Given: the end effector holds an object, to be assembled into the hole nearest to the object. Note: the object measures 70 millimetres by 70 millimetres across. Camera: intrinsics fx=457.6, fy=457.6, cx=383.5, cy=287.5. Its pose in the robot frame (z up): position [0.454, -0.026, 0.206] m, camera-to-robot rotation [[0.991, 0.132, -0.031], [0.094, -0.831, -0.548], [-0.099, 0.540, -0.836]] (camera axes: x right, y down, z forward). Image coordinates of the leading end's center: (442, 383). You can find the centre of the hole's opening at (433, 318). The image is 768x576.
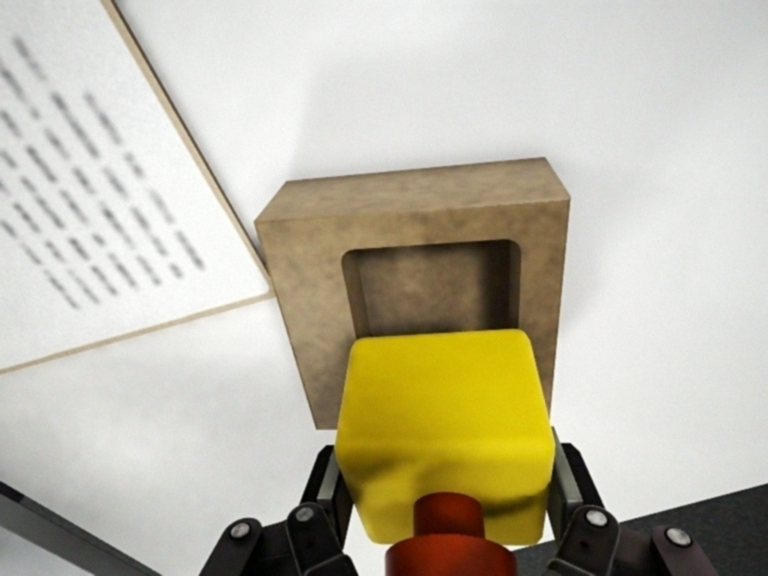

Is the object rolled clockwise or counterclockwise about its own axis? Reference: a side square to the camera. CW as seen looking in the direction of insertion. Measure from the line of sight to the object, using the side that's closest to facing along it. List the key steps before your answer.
Across its leading end, its midline runs from (370, 386) to (519, 380)
Square to the camera, that would run from (369, 384) to (519, 382)
So it's rolled about 3° counterclockwise
Final answer: Counterclockwise

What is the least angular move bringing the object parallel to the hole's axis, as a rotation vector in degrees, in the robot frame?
[-6, -2, 0]

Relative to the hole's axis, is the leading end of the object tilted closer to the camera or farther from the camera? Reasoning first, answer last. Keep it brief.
Leading end at (442, 383)
50 mm back along its center line: (447, 494)
If it were straight, that would be at (444, 485)
The difference has a component of 9.9 px farther from the camera
At about 1.71 px/mm, that's 9.9 / 1.71 = 5.8 mm
Its rear end leans asin(5.8 / 50) = 7° that way, so its leading end points closer to the camera
Final answer: Closer

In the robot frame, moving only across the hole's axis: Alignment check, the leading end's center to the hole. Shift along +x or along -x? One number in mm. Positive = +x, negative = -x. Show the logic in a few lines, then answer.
Move right ≈ -4.0 mm, along [0.99, 0.16, 0.00]
Move farther from the camera ≈ -28.2 mm, along [0.16, -0.99, 0.00]
x: -4.0 × 0.99 + -28.2 × 0.16 = -8.5 mm
Final answer: -8.5

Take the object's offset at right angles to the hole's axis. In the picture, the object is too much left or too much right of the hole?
Too much right

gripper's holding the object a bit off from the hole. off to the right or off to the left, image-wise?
to the right

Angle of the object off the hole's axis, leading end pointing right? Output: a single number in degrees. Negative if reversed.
-1

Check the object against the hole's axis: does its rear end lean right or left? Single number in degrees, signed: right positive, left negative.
1

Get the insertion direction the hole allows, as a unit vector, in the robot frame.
[0.00, 0.00, -1.00]

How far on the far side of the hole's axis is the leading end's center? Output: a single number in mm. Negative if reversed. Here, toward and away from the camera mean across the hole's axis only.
28.2

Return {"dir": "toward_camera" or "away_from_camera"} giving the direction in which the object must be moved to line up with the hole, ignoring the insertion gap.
{"dir": "toward_camera"}

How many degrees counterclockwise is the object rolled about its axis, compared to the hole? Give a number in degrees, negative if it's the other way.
1

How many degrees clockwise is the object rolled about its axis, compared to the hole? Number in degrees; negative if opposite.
-1

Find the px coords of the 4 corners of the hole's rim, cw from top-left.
(338, 250), (521, 237), (516, 377), (364, 380)

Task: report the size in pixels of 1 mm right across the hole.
2.4

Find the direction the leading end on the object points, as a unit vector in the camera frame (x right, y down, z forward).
[0.07, -0.63, 0.77]

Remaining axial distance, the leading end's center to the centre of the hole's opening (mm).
10.2 mm

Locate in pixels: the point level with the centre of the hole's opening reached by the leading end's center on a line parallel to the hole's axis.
(442, 367)

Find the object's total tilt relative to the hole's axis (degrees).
7°
